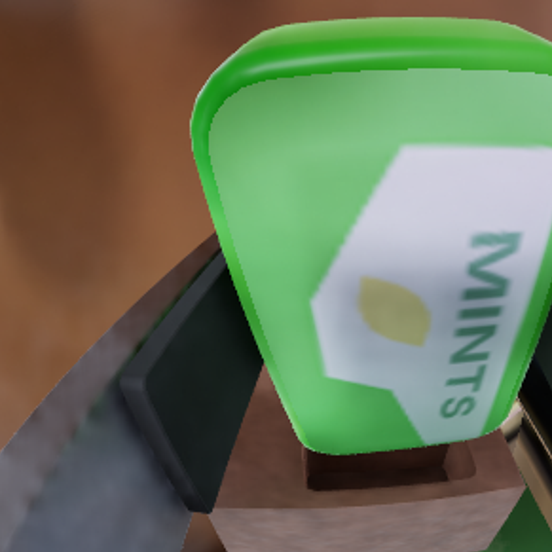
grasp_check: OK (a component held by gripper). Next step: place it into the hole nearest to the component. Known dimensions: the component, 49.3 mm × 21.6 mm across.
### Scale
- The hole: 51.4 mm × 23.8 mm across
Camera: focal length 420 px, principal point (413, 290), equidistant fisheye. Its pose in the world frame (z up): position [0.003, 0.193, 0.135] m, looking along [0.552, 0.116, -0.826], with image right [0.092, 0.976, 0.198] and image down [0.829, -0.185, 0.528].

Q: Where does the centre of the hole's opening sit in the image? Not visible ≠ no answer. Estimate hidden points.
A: (388, 454)

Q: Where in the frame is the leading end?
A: (400, 415)

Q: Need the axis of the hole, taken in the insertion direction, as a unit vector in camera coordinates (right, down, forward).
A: [-0.13, 0.85, 0.51]

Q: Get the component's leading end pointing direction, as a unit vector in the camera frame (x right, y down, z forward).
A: [-0.02, 0.72, 0.70]

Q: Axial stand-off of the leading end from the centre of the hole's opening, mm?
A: 23.6 mm

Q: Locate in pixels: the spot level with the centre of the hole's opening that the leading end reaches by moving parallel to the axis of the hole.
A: (391, 466)

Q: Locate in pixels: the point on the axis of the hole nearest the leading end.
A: (396, 401)

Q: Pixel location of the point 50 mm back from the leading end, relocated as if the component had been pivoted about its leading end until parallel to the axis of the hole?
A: (431, 233)

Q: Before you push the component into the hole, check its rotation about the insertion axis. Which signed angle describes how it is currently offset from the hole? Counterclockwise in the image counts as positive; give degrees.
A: -2°

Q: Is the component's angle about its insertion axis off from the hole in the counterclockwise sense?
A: No.

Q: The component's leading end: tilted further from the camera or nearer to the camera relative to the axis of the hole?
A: Further

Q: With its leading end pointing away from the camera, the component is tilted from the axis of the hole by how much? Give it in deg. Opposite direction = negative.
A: 14

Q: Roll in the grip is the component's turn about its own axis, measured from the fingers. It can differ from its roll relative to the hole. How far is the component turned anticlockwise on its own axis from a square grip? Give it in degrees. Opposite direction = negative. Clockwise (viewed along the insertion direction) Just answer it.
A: 6

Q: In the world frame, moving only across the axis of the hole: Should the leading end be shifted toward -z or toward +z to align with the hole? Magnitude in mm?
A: -z, 4.8 mm

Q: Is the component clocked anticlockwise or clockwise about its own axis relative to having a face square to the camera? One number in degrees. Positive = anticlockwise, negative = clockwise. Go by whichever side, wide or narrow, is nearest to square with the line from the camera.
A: 7

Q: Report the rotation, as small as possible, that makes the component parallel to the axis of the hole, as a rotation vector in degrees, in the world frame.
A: [-3, -11, -9]

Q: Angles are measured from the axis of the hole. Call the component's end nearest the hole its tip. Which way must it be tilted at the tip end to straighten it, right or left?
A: left

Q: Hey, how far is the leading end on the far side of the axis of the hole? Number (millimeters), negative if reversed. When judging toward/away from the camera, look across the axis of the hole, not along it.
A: -4.6

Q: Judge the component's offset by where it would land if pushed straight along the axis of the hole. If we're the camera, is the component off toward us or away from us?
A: toward us

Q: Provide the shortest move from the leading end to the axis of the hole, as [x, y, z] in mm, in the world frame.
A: [0.0, -0.1, -4.8]
